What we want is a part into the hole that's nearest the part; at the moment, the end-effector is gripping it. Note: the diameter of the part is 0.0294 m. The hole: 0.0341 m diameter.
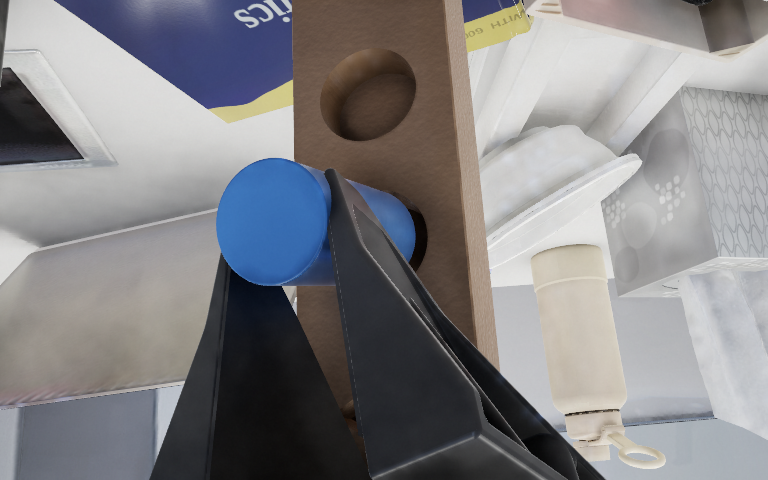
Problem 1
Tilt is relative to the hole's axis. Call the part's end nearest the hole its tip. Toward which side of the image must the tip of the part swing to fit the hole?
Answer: Left
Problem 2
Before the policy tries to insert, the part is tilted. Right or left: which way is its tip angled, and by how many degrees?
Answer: Right, 4 degrees
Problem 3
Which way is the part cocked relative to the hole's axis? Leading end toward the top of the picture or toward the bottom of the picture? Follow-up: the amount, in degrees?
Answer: 12° up
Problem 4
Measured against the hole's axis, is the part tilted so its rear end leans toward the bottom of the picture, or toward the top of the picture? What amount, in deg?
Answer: 12° down
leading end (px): x=370, y=237
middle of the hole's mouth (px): x=374, y=241
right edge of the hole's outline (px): x=427, y=236
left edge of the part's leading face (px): x=327, y=242
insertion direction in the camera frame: [0.32, 0.27, 0.91]
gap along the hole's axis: 3 mm
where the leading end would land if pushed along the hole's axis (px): x=374, y=240
